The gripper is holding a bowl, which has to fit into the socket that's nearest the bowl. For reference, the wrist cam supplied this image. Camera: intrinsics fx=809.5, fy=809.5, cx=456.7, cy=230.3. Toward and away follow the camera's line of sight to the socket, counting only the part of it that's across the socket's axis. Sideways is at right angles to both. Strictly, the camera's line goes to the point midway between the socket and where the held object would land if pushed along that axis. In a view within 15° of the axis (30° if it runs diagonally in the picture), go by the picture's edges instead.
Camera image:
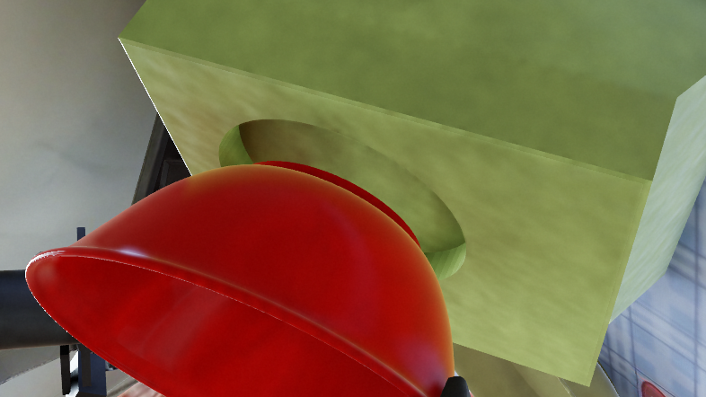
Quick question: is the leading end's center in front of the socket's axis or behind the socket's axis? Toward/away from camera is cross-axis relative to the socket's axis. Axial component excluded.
In front

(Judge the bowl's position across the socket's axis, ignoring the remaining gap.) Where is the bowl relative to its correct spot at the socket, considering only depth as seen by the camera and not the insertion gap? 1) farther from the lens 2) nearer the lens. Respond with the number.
2

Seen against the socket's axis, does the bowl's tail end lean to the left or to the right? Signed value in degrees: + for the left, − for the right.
0
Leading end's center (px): [328, 225]
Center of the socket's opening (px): [341, 210]
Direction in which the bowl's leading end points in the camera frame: [0.33, -0.81, 0.49]
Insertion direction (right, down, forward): [0.34, -0.81, 0.48]
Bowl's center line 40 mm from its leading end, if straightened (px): [260, 356]
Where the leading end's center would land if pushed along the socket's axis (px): [350, 184]
